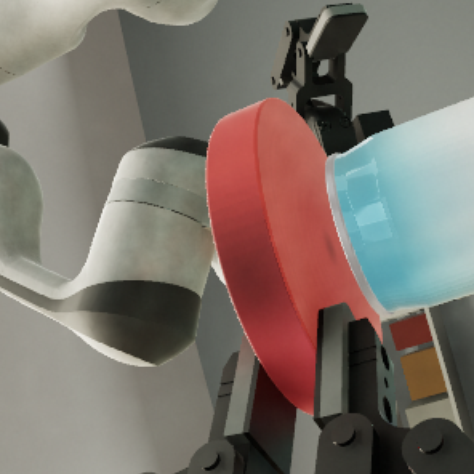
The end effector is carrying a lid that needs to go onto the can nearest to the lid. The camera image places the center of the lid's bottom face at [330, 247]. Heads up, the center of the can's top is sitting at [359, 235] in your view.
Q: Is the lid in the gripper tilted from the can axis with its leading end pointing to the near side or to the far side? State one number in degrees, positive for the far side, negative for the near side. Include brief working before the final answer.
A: Leading end at [330, 247]
10 mm back along its center line: [300, 257]
If it were straight, that would be at [300, 257]
The difference has a component of 0.1 px to the near side
At about 1.0 px/mm, that's 0.1 / 1.0 = 0.1 mm
Its tail end leans asin(0.1 / 10) = 1° that way, so its leading end points to the far side
=> 1

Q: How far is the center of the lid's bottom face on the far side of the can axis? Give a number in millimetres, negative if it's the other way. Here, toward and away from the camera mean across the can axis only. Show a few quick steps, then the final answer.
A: Leading end at [330, 247], can at [359, 235]
Gap along the axis ≈ 10.9 mm
Pushed straight on, it lands at [363, 236]
Its miss has a component of 3.7 px to the far side
Scale that way ≈ 0.71 px/mm
Offset = 3.7 / 0.71 = 5.2 mm
=> 5.2

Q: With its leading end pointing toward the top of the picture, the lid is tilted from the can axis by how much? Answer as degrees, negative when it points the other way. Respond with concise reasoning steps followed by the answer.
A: Leading end at [330, 247]
10 mm back along its center line: [300, 257]
If it were straight, that would be at [300, 257]
The difference has a component of 0.6 px toward the top of the picture
At about 3.26 px/mm, that's 0.6 / 3.26 = 0.2 mm
Its tail end leans asin(0.2 / 10) = 1° that way, so its leading end points toward the bottom of the picture
=> -1

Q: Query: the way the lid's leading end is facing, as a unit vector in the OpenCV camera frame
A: [0.89, -0.30, -0.34]

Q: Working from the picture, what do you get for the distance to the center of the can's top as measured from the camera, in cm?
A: 18.7 cm
